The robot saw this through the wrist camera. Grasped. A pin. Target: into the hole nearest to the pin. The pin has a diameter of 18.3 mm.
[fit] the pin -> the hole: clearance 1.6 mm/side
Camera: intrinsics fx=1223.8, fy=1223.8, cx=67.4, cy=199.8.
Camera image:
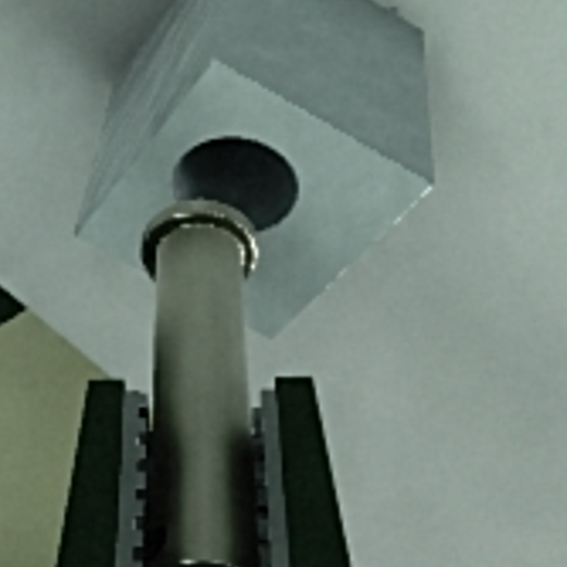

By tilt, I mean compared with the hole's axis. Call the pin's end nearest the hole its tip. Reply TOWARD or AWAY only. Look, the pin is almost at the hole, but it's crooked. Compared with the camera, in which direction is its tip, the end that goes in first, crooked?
AWAY
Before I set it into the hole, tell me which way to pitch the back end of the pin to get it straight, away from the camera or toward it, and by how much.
Away from the camera by 2°
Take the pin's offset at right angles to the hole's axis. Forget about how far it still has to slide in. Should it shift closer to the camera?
No
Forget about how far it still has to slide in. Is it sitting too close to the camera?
Yes
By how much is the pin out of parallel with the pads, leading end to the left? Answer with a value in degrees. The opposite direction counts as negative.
0
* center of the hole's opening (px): [234, 187]
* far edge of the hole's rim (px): [227, 234]
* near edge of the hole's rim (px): [241, 137]
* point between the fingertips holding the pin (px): [202, 456]
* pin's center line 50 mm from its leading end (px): [202, 499]
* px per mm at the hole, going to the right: 5.9
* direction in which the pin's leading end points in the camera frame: [0.07, -0.62, 0.78]
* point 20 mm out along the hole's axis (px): [224, 266]
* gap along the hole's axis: 17.4 mm
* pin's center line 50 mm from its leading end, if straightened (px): [160, 500]
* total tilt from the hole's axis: 6°
